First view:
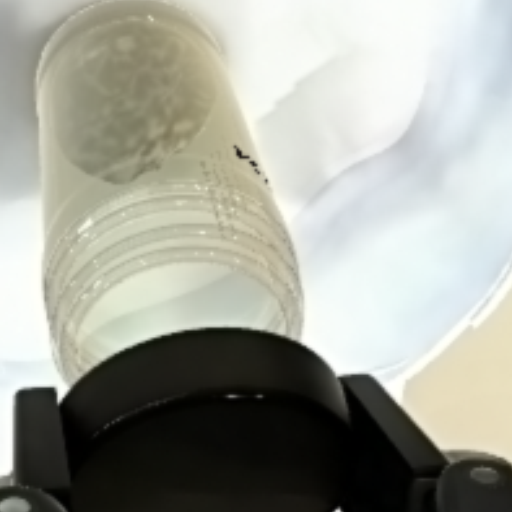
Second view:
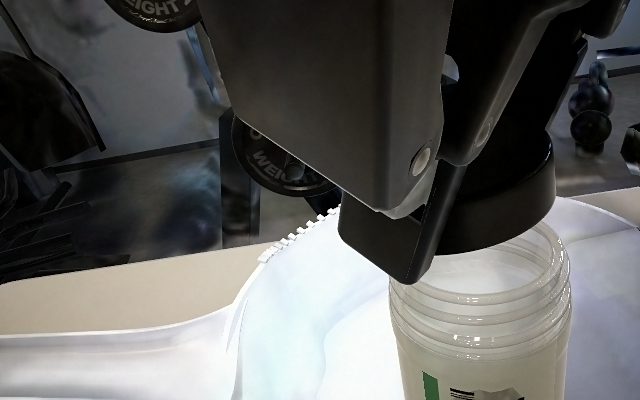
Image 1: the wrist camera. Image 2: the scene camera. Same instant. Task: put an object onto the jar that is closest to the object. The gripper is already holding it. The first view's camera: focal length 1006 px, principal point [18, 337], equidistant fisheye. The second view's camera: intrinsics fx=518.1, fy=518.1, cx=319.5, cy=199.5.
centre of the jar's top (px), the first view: [183, 350]
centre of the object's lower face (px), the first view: [198, 430]
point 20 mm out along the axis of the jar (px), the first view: [198, 435]
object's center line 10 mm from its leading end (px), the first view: [206, 478]
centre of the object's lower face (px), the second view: [447, 197]
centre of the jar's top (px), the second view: [473, 244]
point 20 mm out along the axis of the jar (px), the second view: [471, 176]
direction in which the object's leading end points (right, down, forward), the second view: [0.25, 0.86, 0.45]
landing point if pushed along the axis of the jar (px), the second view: [450, 240]
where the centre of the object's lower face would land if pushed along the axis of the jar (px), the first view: [188, 375]
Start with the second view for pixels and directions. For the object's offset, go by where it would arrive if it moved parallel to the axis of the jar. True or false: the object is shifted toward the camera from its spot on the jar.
False
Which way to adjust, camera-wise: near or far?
Near.
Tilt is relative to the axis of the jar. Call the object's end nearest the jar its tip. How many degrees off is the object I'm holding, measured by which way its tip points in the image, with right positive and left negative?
5°
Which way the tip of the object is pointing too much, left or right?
It points too much to the right.
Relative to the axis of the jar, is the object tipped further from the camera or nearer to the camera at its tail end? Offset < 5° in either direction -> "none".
none
